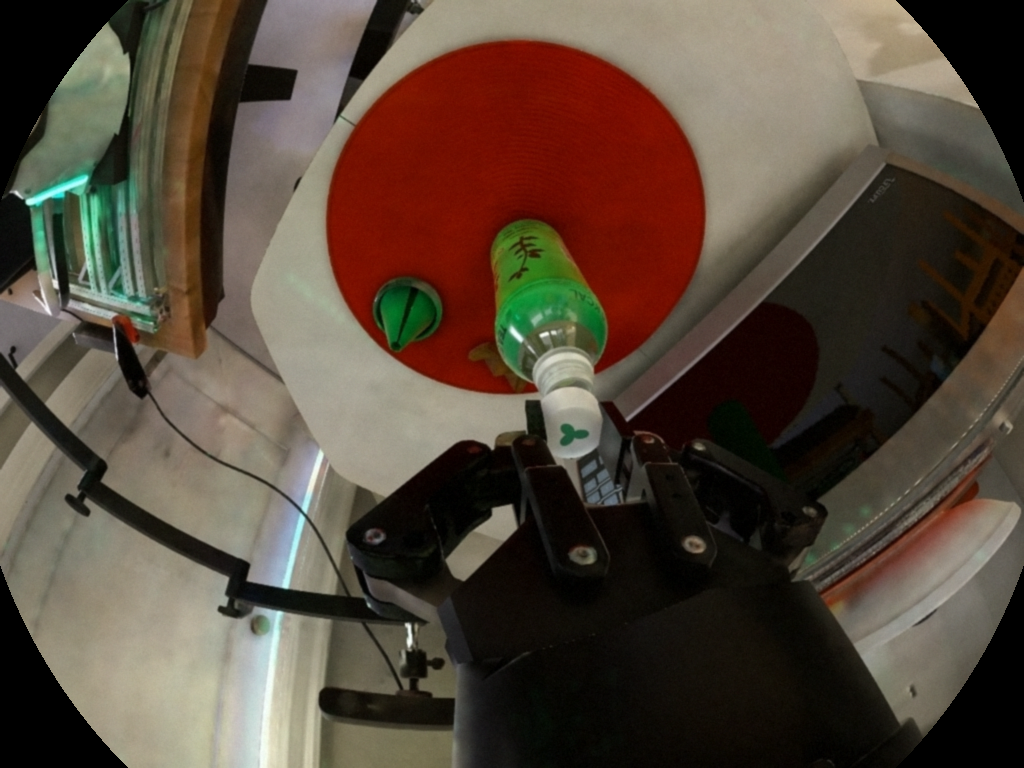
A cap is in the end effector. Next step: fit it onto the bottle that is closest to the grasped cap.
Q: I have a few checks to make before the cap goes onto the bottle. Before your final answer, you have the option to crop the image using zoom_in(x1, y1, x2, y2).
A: zoom_in(490, 340, 610, 460)
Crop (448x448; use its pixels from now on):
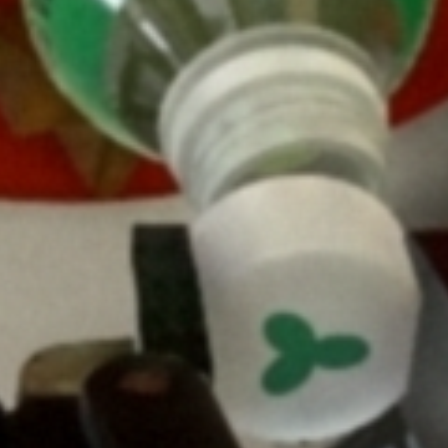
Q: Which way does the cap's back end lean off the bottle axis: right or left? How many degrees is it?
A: 1° left
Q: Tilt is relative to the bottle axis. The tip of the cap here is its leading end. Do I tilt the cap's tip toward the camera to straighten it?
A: Yes.
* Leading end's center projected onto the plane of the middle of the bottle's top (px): (279, 230)
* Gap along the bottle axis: 7.8 mm
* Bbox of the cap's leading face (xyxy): [171, 171, 406, 363]
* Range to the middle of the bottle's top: 18.3 cm
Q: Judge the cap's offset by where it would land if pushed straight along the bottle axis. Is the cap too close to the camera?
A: No.
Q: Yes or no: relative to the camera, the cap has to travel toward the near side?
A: Yes
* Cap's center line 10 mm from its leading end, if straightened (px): (304, 329)
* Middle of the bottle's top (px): (299, 213)
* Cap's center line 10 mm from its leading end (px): (300, 320)
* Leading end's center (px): (290, 272)
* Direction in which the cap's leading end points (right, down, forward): [-0.01, -0.53, 0.85]
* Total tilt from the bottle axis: 9°
